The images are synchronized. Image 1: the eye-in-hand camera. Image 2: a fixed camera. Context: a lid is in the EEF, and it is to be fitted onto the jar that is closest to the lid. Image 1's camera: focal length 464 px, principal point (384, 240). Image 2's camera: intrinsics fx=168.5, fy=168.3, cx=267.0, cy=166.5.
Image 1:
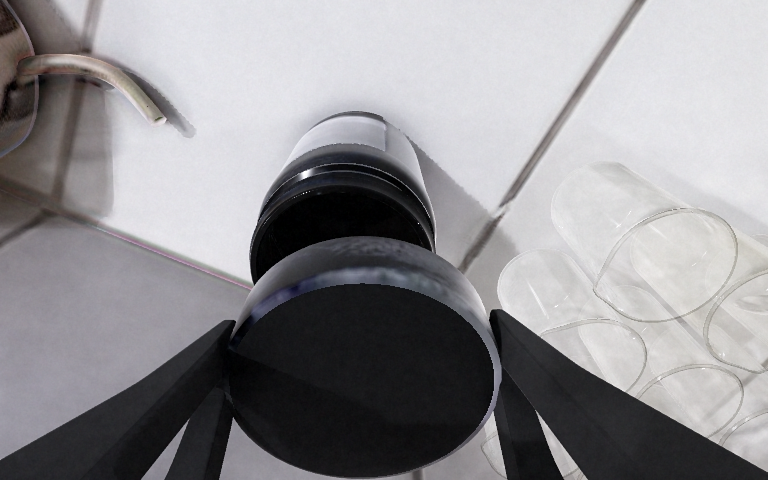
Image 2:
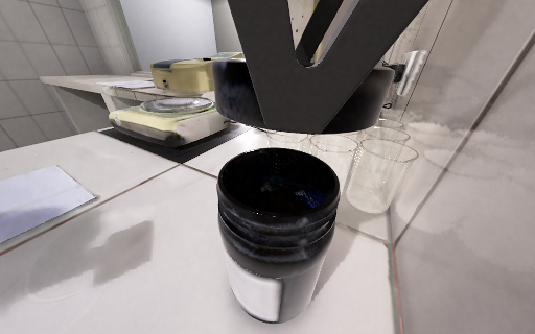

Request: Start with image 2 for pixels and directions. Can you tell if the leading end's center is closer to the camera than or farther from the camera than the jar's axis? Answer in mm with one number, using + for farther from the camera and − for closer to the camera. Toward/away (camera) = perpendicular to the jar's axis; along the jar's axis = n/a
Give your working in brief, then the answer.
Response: Image 2: leading end at (292, 108), jar at (277, 171)
Image 1: leading end at (364, 344), jar at (342, 272)
Let g be the gap along the axis, d the offset away from image 2's camera, and s the offset to the right in image 2
s ≈ 4.7 mm
In image 2 it looks 28.0 mm out along the axis: 0.84 g + 0.54 d - 0.02 s = 28.0
In image 1 it looks 8.1 mm across the axis (right is positive): 1.0 d + 0.07 s = 8.1
Solving: g = 28.4 mm, d = 7.8 mm
Answer: 7.8
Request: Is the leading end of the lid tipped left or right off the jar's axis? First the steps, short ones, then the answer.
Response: Leading end at (292, 108)
10 mm back along its center line: (295, 83)
If it were straight, that would be at (295, 83)
The difference has a component of 0.7 px right
At about 2.48 px/mm, that's 0.7 / 2.48 = 0.3 mm
Its rear end leans asin(0.3 / 10) = 2° that way, so its leading end points left
Answer: Left
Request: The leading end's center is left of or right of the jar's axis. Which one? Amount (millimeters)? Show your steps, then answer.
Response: Leading end at (292, 108), jar at (277, 171)
Gap along the axis ≈ 28.4 mm
Pushed straight on, it lands at (287, 164)
Its miss has a component of 9.2 px right
Scale that way ≈ 1.98 px/mm
Offset = 9.2 / 1.98 = 4.6 mm
Answer: Right, 4.6 mm
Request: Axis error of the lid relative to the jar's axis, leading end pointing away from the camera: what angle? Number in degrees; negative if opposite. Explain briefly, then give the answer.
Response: If it were straight, the lid would be seen about 78° from end-on
It's seen about 79° from end-on
Its rear end leans 79 - 78 = 1° farther from the camera, so its leading end points closer to the camera
Answer: -1
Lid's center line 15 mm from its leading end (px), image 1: (362, 387)
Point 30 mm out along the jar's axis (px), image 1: (334, 332)
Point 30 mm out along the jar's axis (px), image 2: (281, 108)
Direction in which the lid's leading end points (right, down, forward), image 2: [-0.04, 0.86, 0.52]
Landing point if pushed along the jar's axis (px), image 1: (366, 286)
